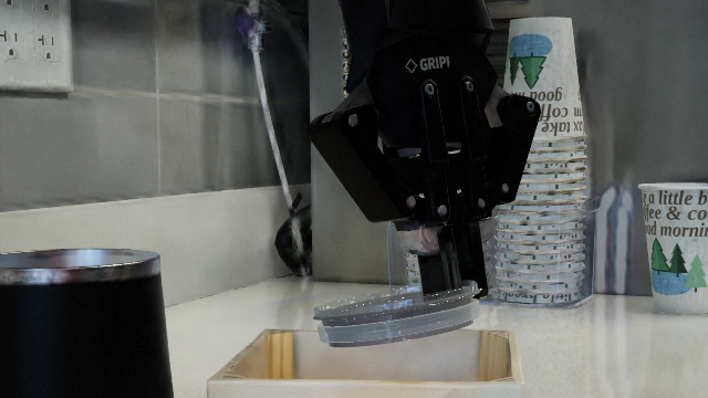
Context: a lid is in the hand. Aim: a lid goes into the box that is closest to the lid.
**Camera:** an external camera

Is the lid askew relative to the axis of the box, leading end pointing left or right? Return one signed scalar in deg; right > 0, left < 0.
+9
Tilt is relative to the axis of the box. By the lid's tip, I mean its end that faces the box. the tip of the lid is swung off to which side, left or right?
right
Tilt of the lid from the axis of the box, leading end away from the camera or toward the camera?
toward
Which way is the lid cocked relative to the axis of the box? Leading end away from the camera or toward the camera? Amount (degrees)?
toward, 4°
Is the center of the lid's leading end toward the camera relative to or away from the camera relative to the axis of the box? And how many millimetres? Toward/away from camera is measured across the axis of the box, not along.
Unclear from this view: somewhere between 7.0 mm toward and 5.0 mm away. I'd look again from closer, or from another side.
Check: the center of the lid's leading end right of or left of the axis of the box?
right
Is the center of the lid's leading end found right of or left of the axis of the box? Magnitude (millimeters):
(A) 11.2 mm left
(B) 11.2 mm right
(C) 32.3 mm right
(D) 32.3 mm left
B
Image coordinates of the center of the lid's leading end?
[401, 333]
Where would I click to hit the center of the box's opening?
[377, 354]
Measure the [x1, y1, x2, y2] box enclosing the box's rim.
[217, 330, 513, 384]
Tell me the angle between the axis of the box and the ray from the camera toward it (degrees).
79°
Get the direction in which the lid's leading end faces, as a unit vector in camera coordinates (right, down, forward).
[0.16, 0.99, -0.02]
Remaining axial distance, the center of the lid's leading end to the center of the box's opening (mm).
10.4 mm
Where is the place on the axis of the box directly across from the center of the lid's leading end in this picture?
[377, 332]
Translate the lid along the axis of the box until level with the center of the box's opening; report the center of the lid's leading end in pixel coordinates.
[401, 355]
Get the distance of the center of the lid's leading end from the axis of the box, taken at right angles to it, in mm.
11.5 mm
